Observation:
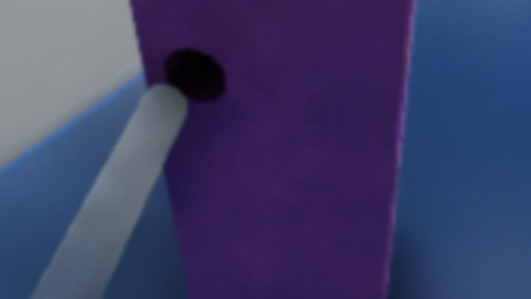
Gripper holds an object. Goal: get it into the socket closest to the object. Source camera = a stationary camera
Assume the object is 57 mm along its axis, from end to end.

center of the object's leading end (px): [168, 97]
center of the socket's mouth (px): [194, 76]
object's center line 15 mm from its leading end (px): [122, 191]
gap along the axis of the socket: 1.2 mm
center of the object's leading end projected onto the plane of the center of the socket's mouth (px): [172, 90]
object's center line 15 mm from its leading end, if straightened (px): [120, 189]

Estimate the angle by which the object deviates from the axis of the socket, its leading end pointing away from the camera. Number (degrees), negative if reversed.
-1

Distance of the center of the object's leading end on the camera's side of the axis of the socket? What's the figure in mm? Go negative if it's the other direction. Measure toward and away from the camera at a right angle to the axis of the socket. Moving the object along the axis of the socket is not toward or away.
-4.5

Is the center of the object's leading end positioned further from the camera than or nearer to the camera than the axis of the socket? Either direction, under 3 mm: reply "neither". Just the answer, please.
further

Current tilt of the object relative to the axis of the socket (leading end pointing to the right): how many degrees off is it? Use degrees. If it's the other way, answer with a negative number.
-1

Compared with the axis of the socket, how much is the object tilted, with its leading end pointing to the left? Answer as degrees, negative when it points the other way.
+1
